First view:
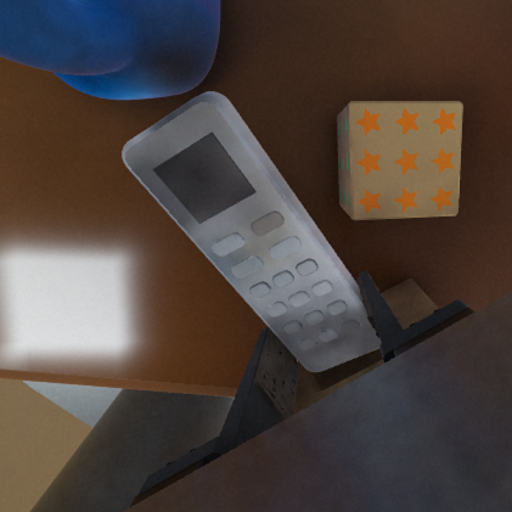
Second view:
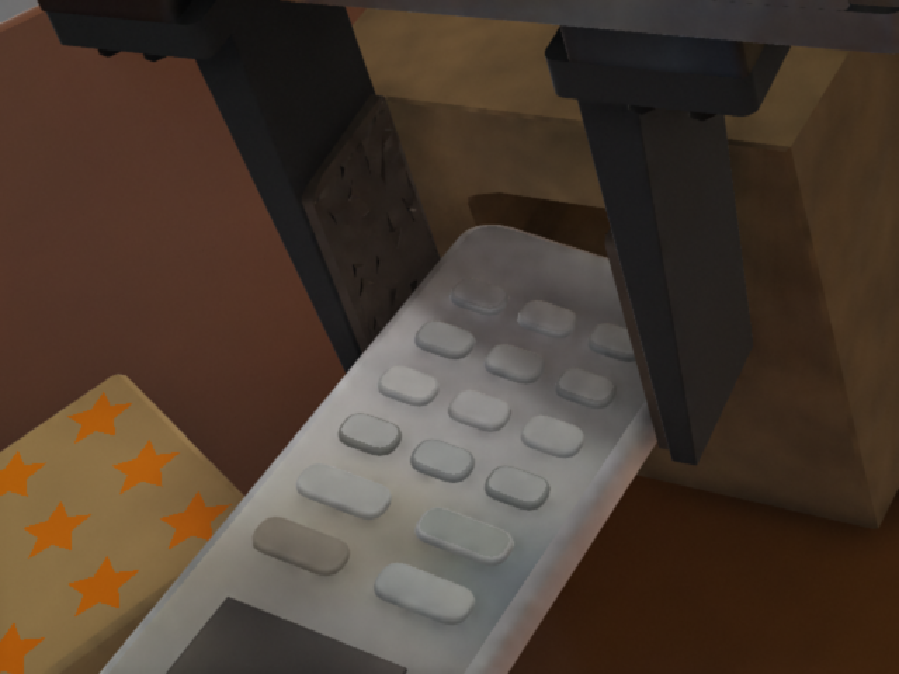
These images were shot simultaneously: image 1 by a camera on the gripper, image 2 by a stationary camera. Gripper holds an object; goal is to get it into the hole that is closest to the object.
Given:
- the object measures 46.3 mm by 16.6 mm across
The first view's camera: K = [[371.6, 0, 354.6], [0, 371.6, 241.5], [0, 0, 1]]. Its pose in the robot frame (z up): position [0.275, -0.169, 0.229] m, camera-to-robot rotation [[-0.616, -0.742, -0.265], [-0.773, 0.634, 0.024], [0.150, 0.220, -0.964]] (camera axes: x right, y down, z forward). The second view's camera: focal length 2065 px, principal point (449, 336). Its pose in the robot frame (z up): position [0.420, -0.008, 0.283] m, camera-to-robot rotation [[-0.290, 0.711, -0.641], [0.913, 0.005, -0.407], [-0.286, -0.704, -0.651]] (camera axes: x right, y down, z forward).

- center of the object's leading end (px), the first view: (350, 351)
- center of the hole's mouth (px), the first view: (353, 361)
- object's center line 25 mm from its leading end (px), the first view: (325, 319)
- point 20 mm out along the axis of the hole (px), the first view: (336, 329)
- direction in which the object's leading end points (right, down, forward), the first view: [0.48, 0.75, 0.45]
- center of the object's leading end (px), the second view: (597, 282)
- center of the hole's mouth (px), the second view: (602, 250)
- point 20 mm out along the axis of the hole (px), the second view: (547, 333)
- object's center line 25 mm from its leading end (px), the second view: (535, 366)
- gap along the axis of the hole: 3 mm
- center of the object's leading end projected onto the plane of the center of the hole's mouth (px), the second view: (606, 268)
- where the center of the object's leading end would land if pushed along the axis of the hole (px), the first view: (353, 356)
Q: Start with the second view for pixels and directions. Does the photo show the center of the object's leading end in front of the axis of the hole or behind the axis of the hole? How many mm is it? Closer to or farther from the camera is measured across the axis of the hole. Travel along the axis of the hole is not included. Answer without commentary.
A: 4 mm behind
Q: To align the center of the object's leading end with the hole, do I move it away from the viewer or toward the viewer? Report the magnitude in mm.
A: 4 mm toward
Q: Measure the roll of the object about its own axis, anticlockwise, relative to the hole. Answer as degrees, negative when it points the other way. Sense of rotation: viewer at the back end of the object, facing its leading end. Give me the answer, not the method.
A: -14.7
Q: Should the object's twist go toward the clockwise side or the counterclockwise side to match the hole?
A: counterclockwise
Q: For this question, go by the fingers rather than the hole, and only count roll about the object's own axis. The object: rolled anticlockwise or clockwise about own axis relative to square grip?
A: clockwise
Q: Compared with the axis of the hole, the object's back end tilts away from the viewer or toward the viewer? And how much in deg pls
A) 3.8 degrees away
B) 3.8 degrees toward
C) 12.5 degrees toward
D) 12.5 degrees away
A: C
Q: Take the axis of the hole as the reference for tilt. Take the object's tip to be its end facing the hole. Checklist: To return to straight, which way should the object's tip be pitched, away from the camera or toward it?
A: The tip should be pitched 12.5° toward the camera.
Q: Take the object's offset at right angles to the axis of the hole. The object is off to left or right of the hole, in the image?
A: Right
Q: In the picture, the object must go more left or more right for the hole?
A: More left
